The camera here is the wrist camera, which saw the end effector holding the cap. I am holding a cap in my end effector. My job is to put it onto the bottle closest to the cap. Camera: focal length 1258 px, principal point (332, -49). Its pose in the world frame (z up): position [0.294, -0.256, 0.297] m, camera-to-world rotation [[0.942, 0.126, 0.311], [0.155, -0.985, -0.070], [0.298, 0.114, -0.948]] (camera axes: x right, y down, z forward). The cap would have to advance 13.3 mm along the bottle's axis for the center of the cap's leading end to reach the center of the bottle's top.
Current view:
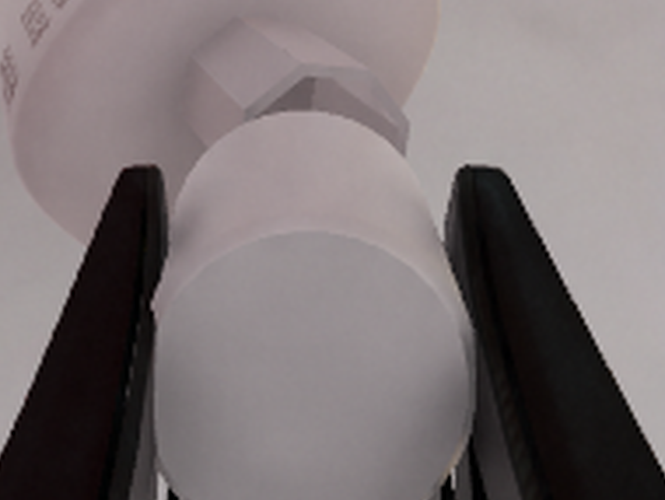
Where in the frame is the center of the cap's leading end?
(301, 239)

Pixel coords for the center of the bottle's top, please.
(323, 152)

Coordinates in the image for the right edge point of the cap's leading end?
(432, 236)

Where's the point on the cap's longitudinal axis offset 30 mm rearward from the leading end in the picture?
(306, 356)

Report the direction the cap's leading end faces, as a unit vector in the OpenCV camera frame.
[-0.03, -0.07, 1.00]

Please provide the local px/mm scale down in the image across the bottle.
8.8

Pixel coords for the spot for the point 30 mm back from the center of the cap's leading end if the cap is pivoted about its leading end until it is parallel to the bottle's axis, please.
(409, 368)

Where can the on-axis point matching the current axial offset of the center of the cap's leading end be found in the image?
(362, 187)

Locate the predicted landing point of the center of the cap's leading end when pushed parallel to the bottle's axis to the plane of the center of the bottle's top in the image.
(268, 199)

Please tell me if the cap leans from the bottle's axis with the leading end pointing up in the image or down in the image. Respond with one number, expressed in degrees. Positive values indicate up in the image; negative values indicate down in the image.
-3

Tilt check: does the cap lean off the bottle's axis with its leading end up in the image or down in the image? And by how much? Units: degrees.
Down, 3°

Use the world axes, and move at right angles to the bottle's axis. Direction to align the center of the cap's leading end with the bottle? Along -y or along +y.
+y

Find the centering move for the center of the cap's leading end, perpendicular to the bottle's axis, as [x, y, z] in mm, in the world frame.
[5.5, 5.7, 0.0]

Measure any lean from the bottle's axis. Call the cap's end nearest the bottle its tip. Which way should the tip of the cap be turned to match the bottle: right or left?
Left

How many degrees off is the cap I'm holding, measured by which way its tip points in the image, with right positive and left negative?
15°

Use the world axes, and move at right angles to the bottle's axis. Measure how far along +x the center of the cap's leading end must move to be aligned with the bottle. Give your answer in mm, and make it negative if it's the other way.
5.5

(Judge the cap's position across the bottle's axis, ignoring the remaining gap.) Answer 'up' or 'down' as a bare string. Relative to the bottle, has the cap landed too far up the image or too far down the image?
down

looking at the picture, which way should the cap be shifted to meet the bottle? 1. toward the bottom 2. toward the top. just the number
2

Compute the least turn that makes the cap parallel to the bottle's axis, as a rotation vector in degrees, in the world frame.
[0, 16, 0]

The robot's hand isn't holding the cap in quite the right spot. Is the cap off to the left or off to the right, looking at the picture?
It's off to the left.

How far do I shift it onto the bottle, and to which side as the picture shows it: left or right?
6.3 mm to the right

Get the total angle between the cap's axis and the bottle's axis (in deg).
16°
